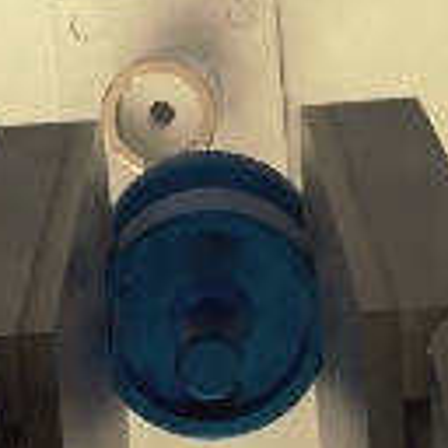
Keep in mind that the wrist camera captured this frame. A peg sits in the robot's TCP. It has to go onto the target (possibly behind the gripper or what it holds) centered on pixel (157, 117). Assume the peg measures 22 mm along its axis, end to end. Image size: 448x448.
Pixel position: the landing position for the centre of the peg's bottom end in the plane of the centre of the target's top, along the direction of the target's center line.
[223, 225]
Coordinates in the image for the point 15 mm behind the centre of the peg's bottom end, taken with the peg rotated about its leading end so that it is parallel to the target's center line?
[196, 295]
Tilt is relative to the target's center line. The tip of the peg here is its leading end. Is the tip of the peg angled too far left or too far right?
Too far left
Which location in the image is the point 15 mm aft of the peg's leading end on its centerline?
[212, 326]
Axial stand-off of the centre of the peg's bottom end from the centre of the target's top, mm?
Can't tell exactly when looking along the axis: about 1 to 16 mm. A look from the side would help.
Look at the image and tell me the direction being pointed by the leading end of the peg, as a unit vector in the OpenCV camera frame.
[0.02, -0.21, 0.98]
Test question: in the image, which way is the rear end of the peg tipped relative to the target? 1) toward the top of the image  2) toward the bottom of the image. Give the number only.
2
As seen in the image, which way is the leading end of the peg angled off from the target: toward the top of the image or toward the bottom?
top
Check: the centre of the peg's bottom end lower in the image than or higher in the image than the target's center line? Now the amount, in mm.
7.5 mm lower
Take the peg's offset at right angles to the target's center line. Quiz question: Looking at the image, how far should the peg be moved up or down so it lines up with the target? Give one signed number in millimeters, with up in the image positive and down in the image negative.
+7.5 mm
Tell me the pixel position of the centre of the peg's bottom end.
[212, 254]
